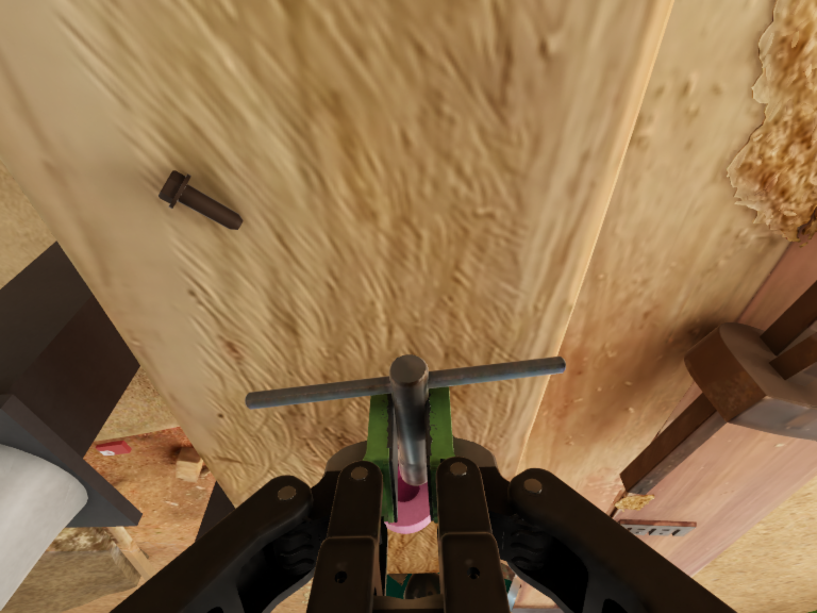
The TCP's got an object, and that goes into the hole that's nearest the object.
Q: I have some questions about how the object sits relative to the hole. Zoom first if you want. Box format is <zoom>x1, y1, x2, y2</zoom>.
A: <zoom>350, 390, 490, 530</zoom>
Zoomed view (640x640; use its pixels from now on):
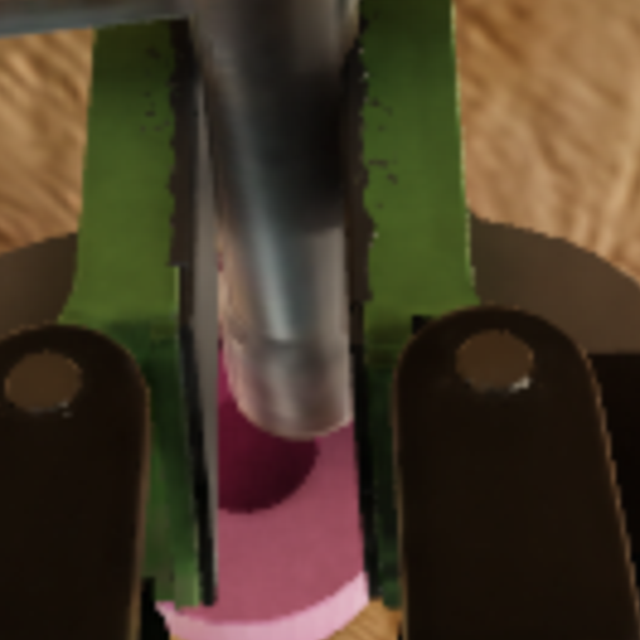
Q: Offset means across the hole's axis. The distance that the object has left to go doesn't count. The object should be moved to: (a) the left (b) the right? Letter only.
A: a
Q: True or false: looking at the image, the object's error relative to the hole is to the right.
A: True
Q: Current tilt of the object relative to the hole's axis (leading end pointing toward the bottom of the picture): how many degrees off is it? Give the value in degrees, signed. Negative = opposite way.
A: 12
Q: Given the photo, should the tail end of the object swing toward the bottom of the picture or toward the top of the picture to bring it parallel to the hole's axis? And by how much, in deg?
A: 12° down
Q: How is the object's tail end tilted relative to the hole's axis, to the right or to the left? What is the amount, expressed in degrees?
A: 1° left
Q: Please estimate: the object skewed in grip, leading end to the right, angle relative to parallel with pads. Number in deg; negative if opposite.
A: 0
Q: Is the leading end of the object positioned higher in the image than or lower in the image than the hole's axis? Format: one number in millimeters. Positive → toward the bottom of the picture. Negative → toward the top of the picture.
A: -5
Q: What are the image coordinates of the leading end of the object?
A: x=300, y=369
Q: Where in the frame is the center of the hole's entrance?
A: x=243, y=428
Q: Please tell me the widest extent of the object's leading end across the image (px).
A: 147
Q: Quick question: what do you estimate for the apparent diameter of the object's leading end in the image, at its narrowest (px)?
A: 144
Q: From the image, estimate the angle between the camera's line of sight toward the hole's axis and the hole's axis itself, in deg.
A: 11
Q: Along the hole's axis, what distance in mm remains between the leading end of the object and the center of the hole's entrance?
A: Can't tell exactly from nearly end-on: roughly 0 to 17 mm. A look from the side would settle it.
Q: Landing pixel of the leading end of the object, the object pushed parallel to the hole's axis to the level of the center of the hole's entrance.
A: x=301, y=376
